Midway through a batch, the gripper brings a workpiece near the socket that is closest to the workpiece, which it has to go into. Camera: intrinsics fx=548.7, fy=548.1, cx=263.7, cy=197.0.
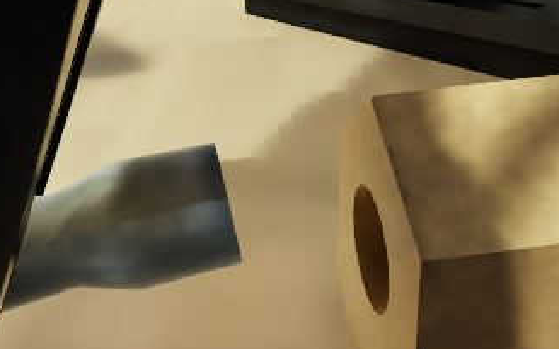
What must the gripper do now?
Swing the workpiece's tail end 6 degrees up in the image, pivoting on its leading end. Shift the workpiece 8.9 mm down in the image and 5.4 mm away from the camera. Then push it straight in.

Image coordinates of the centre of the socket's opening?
[369, 248]

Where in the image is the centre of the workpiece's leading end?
[228, 202]

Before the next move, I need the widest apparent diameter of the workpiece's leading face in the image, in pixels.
124 px

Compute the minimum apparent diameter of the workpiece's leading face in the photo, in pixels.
2 px

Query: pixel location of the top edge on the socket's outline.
[360, 183]

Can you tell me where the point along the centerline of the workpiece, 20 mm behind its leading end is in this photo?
[82, 237]

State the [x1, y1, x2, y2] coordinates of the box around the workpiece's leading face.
[214, 142, 242, 262]

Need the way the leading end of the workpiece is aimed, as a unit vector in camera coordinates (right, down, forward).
[0.97, -0.23, 0.07]

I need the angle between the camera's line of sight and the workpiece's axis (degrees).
89 degrees

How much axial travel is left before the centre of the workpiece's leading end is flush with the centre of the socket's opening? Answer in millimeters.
19.6 mm

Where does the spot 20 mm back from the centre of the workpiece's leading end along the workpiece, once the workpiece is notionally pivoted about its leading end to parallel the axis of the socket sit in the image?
[80, 221]

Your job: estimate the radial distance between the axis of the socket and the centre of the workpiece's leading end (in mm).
10.4 mm
